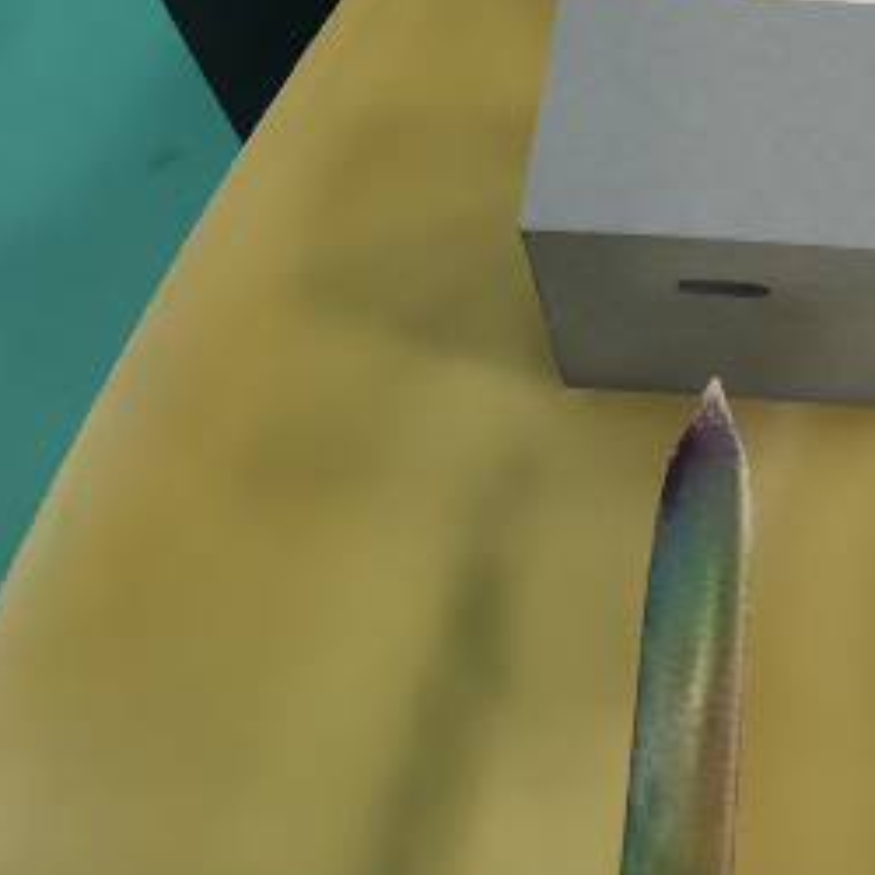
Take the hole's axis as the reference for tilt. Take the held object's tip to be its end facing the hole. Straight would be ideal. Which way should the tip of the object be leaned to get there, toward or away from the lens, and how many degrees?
Toward the lens, 9°
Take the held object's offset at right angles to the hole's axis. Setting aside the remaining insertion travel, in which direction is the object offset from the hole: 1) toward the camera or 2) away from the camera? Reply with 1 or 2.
2
